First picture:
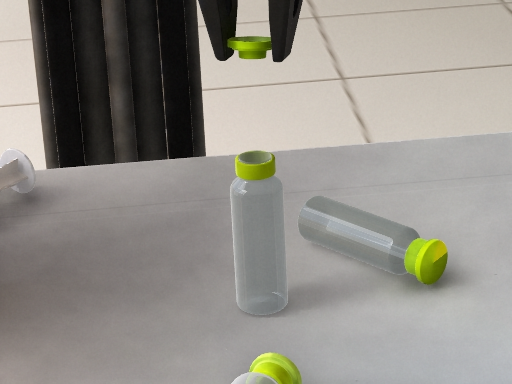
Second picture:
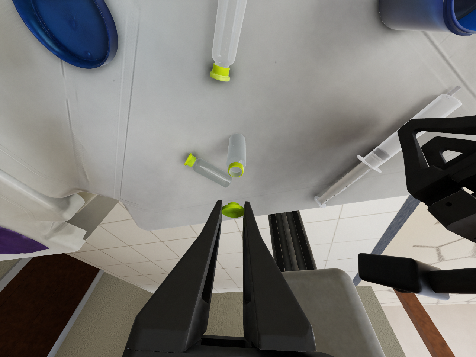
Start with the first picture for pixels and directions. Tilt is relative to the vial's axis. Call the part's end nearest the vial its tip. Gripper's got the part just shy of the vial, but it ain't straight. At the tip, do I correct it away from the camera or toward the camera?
Away

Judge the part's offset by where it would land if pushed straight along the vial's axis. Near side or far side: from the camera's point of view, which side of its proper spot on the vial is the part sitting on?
Far side

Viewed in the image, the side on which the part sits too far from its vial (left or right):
Right

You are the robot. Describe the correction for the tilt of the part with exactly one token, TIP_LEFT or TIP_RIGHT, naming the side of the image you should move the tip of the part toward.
TIP_RIGHT

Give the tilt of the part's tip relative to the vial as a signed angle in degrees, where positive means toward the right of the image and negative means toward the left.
-2°
